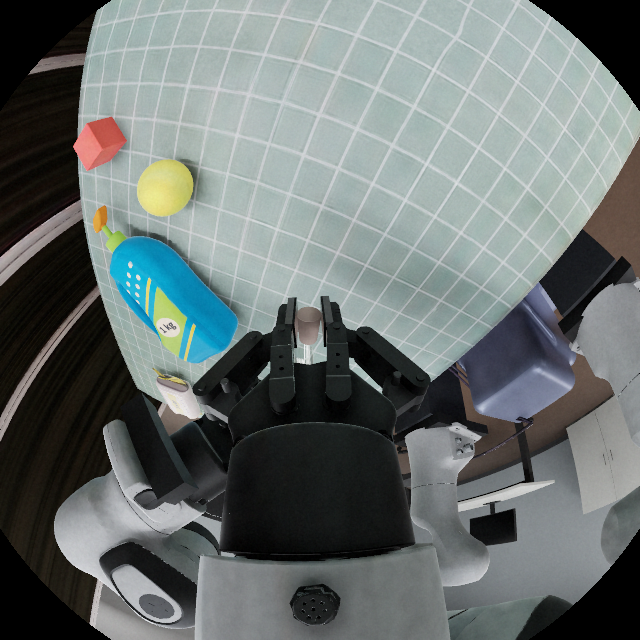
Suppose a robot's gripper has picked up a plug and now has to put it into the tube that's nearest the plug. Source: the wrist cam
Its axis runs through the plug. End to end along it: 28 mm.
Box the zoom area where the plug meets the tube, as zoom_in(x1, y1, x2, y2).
zoom_in(250, 300, 350, 400)
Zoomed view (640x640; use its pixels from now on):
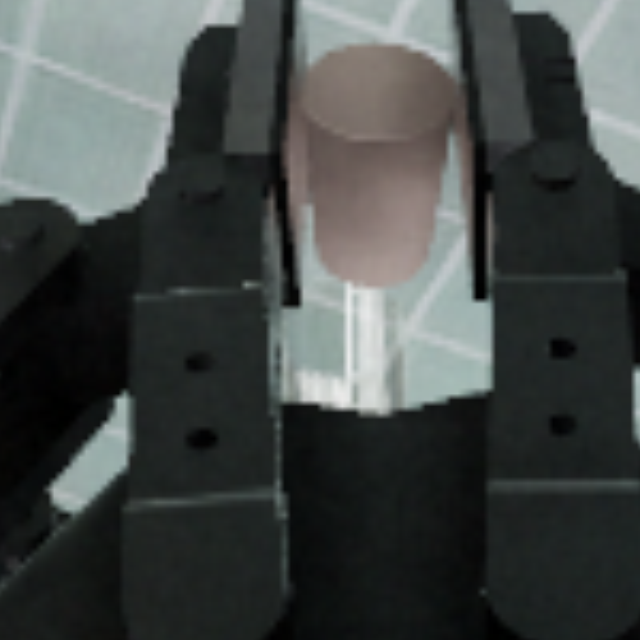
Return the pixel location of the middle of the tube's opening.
[339, 326]
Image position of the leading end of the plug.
[372, 248]
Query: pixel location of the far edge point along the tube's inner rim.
[336, 281]
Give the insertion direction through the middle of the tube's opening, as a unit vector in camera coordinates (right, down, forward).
[0.01, 0.72, 0.70]
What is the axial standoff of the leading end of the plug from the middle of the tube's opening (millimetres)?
20.3
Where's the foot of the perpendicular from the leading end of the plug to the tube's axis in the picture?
[331, 231]
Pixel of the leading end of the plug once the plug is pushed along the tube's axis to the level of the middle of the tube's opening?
[378, 343]
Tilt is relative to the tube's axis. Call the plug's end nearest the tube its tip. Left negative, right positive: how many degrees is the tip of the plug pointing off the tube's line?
-4°
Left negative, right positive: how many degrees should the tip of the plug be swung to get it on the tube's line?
4°
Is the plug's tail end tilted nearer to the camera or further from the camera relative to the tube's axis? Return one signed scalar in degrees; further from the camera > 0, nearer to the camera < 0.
3
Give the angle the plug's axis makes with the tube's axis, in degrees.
5
